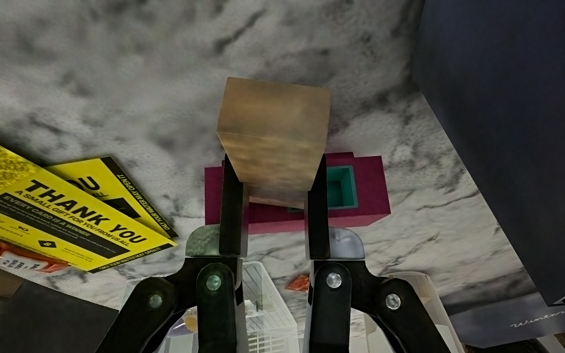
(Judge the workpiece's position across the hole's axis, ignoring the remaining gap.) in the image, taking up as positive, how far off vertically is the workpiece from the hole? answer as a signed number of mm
-0.9 mm
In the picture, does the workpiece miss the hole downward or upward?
It misses downward in the picture.
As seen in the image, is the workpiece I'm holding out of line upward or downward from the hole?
downward
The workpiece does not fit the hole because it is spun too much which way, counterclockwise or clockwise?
clockwise
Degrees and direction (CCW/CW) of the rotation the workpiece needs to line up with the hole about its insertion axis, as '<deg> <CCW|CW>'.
12 CCW
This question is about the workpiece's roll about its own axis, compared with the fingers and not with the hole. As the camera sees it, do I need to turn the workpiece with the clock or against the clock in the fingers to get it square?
against
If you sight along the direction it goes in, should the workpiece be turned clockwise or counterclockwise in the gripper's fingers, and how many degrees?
Counterclockwise, 8 degrees
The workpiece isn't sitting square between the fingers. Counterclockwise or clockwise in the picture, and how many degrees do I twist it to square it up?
Counterclockwise, 8°
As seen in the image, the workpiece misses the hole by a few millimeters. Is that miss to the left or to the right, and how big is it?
To the left, 19.1 mm
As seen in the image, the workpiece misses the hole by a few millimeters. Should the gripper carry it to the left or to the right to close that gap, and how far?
To the right, 19.1 mm
